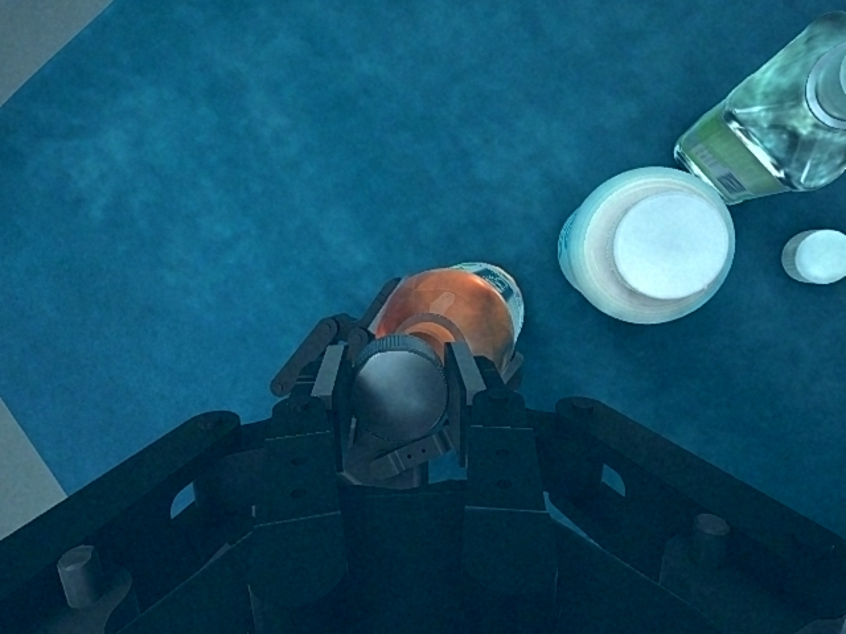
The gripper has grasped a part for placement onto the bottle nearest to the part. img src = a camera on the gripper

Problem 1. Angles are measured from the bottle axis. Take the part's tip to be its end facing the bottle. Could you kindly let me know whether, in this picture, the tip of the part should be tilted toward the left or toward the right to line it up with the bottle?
The tip should be tilted toward the right.
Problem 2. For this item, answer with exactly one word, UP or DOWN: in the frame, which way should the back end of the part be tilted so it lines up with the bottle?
UP
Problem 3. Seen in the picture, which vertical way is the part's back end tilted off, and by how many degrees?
Down, 3.6°
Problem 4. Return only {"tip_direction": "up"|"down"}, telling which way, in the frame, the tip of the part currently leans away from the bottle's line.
{"tip_direction": "up"}
